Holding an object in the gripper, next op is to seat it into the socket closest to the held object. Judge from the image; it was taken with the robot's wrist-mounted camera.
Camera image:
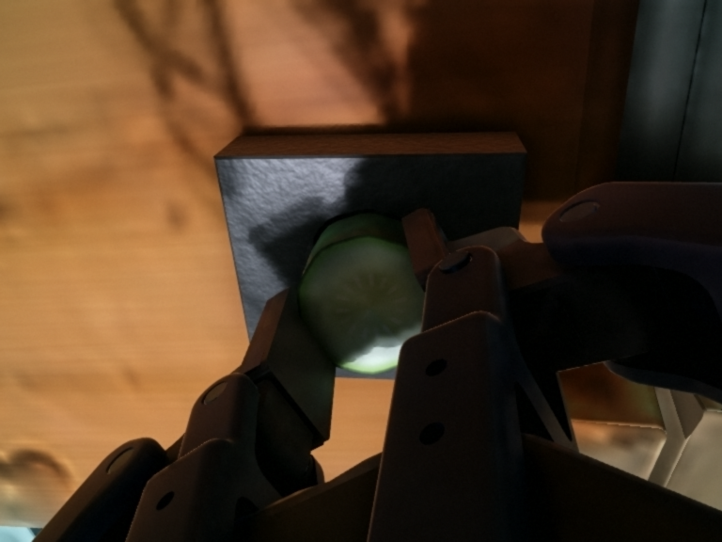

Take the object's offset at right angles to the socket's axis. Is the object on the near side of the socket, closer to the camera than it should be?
Yes
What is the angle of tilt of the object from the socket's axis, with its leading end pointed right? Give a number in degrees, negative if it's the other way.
-3
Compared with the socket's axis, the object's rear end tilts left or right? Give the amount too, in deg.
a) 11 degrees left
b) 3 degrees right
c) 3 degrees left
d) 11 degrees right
b
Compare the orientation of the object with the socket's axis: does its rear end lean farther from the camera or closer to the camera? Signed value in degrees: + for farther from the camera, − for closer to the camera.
-10
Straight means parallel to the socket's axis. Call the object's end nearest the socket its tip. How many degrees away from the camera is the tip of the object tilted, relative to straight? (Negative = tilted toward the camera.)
10°
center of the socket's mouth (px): x=372, y=274
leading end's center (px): x=371, y=277
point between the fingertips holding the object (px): x=368, y=284
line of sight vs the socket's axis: 31 degrees
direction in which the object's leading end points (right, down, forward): [0.03, -0.35, 0.94]
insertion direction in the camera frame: [0.11, -0.49, 0.86]
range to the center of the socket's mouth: 14.6 cm
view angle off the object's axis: 21 degrees
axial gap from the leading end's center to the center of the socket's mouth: 6.7 mm
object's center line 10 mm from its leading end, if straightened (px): x=367, y=297
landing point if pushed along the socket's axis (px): x=373, y=265
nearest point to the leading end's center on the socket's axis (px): x=370, y=286
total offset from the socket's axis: 2.9 mm
